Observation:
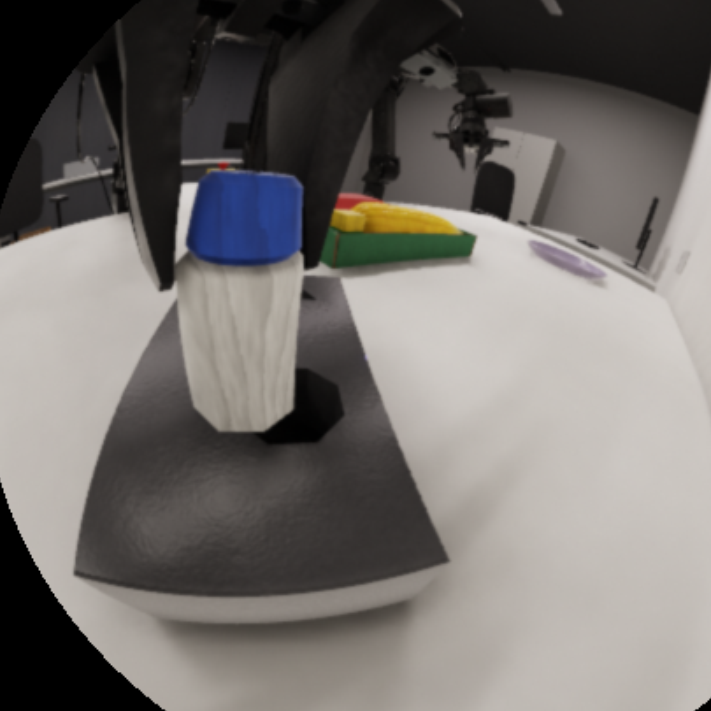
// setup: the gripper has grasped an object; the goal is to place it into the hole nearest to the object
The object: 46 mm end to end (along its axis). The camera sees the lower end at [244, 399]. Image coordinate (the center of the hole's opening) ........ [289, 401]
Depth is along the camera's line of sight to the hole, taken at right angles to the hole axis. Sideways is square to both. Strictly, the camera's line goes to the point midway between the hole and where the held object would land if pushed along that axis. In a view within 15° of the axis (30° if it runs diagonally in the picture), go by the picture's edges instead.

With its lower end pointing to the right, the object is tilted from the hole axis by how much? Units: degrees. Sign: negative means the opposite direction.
-3
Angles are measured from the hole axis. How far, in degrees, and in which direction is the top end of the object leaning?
3° to the right
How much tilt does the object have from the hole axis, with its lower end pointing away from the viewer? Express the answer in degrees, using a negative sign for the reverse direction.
-1
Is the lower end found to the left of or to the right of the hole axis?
left
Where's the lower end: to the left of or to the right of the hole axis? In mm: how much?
left, 11 mm
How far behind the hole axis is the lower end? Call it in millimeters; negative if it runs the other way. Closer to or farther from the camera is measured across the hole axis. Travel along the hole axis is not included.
-7
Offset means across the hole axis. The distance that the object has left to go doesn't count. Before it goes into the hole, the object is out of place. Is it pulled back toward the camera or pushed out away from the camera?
Pulled back
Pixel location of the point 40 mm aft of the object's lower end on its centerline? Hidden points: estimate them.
[247, 208]
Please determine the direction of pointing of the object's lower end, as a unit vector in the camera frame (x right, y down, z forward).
[-0.28, 0.84, 0.46]
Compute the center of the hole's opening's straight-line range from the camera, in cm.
8.3 cm
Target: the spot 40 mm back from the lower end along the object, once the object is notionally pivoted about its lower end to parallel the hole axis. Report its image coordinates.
[235, 209]
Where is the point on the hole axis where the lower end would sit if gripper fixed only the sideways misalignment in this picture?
[288, 376]
